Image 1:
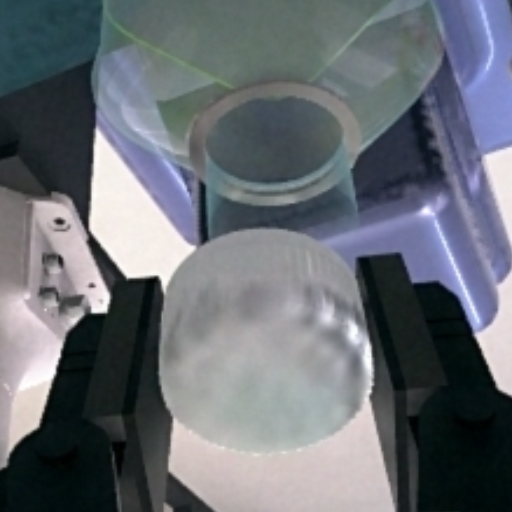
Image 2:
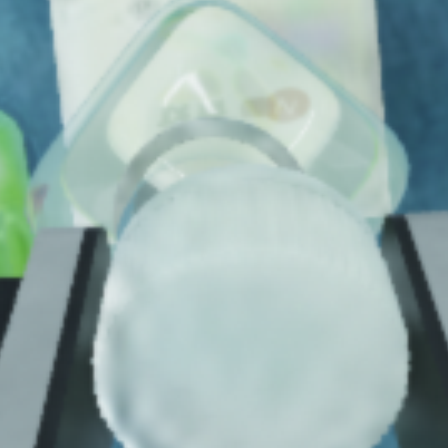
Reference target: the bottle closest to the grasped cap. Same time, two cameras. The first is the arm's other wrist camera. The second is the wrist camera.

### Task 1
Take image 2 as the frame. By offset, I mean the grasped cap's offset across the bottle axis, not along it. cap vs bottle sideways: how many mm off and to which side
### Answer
5 mm, right
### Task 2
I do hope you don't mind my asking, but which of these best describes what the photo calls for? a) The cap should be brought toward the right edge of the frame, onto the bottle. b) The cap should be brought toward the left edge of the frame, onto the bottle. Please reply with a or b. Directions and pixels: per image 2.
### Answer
b
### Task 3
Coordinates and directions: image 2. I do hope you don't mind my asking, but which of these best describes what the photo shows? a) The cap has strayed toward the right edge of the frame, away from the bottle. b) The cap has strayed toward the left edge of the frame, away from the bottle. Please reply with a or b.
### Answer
a
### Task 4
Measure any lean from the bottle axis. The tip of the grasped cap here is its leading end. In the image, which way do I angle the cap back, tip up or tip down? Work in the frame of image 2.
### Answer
Tip down
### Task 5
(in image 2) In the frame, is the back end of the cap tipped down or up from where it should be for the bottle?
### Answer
down
